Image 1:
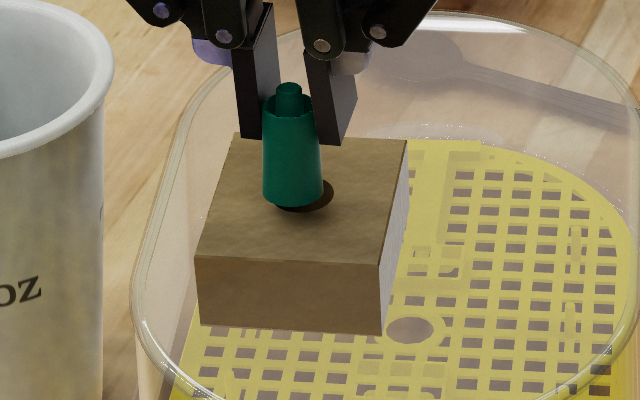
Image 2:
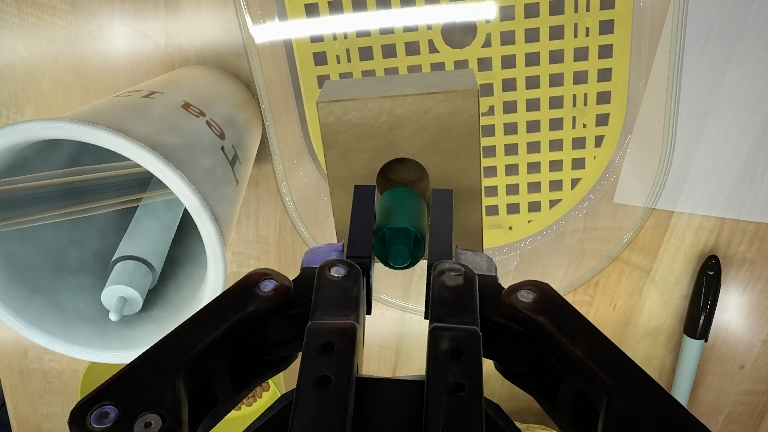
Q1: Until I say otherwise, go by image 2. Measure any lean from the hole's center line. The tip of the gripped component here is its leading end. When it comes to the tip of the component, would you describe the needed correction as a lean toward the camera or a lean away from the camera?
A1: Toward

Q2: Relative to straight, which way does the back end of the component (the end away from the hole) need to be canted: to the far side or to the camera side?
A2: Far side

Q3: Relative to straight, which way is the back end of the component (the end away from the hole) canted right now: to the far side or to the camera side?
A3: Camera side

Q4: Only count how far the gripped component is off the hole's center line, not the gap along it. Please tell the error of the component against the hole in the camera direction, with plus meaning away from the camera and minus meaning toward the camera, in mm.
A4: +8 mm

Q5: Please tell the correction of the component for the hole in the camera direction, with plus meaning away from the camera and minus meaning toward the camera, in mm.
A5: -8 mm
